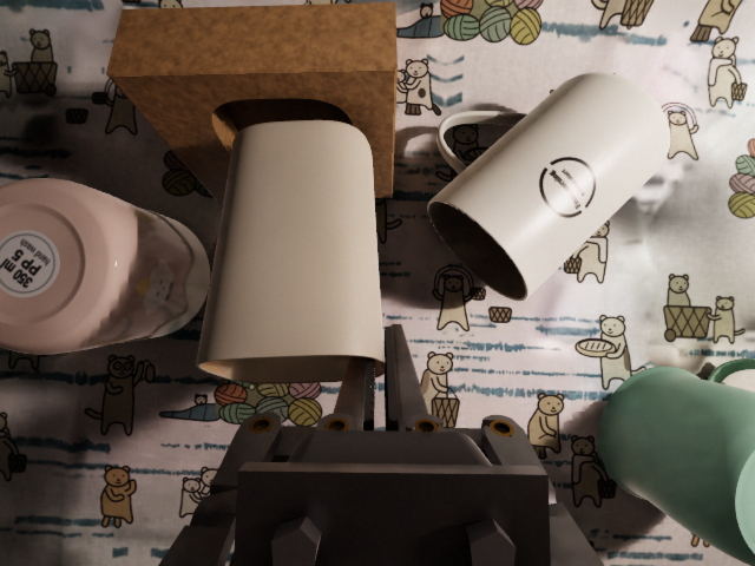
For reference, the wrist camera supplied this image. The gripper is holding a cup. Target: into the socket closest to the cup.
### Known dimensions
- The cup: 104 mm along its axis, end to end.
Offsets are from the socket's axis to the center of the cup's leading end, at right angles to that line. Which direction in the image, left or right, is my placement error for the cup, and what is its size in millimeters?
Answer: Right, 9.3 mm

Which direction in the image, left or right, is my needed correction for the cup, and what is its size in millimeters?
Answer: Left, 9.3 mm

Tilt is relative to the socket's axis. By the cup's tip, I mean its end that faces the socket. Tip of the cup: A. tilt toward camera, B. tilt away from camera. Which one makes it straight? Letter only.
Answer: A
